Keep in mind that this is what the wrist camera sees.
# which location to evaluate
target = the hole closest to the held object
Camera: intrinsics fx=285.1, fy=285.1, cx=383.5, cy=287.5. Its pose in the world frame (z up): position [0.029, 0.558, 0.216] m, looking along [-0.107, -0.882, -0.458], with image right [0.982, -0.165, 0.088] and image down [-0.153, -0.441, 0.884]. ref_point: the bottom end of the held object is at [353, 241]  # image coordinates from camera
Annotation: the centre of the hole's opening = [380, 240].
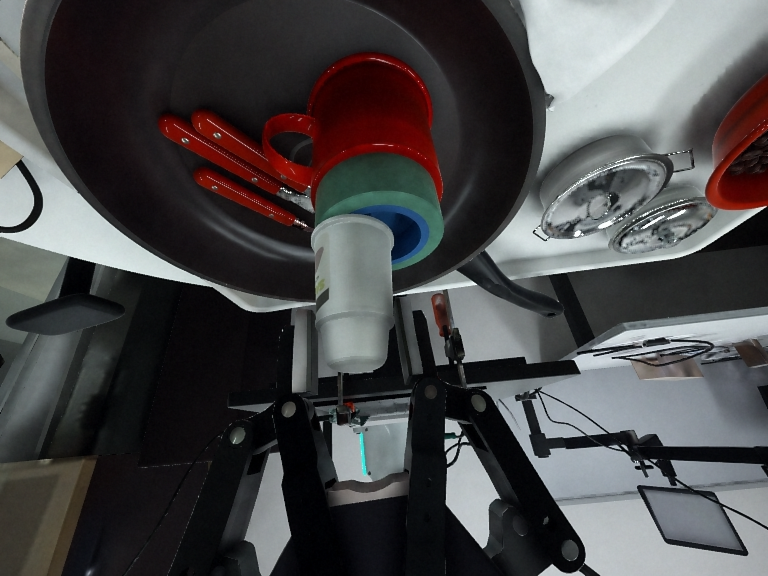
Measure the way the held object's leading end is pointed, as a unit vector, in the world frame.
[0.01, 0.00, -1.00]
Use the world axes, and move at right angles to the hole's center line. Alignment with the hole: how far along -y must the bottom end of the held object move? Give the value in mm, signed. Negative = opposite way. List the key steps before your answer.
Move right ≈ 15.6 mm, along [0.98, -0.17, 0.00]
Move farther from the camera ≈ 2.1 mm, along [-0.17, -0.98, 0.00]
y: 15.6 × -0.17 + 2.1 × -0.98 = -4.7 mm
=> 4.7
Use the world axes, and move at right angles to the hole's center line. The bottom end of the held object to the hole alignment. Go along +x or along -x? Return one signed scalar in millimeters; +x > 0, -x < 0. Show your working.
Move right ≈ 15.6 mm, along [0.98, -0.17, 0.00]
Move farther from the camera ≈ 2.1 mm, along [-0.17, -0.98, 0.00]
x: 15.6 × 0.98 + 2.1 × -0.17 = 14.9 mm
=> 14.9
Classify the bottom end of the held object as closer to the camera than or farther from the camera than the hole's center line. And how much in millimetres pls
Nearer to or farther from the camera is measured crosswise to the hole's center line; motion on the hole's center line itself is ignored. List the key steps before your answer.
Leading end at [353, 241], hole at [380, 240]
Gap along the axis ≈ 1.1 mm
Pushed straight in, it lands at [353, 239]
Its miss has a component of 2.2 px closer to the camera
Scale that way ≈ 1.06 px/mm
Offset = 2.2 / 1.06 = 2.1 mm
=> 2.1 mm closer
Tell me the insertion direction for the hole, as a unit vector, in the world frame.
[0.00, 0.00, -1.00]
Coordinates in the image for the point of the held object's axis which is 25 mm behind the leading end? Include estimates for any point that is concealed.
[354, 279]
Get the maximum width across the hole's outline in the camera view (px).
83
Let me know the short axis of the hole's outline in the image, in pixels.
51
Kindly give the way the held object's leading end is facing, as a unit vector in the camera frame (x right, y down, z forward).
[-0.07, -0.89, 0.46]
